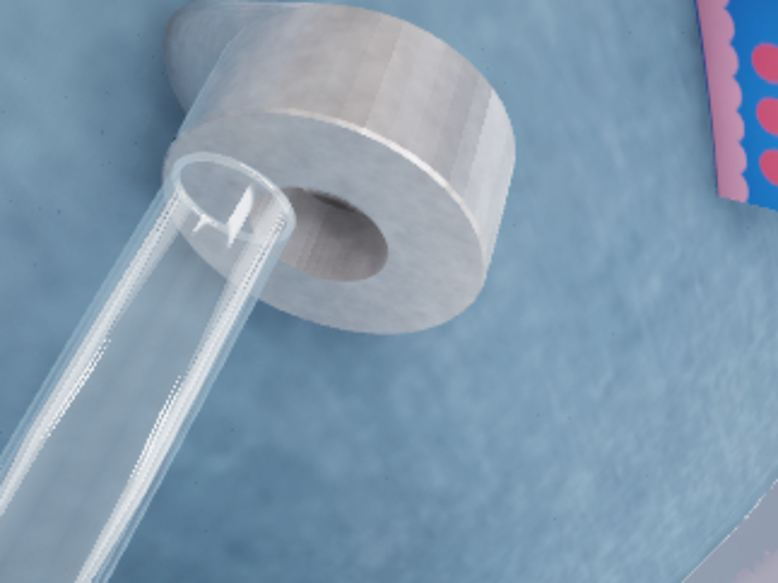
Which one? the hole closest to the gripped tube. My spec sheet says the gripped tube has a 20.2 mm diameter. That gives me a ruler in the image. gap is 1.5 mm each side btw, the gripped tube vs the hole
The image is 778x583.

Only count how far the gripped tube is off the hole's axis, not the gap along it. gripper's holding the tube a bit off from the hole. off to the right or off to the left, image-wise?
to the left
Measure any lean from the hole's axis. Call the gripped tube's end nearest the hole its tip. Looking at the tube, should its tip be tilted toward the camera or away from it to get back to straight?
away
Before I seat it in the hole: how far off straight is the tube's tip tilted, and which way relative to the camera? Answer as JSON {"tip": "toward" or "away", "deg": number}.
{"tip": "toward", "deg": 5}
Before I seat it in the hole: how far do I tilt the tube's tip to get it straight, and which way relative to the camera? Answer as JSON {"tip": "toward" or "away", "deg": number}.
{"tip": "away", "deg": 5}
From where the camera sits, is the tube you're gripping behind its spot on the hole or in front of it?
In front
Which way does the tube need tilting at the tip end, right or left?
Left
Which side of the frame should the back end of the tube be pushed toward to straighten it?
Right
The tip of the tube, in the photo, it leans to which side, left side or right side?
right
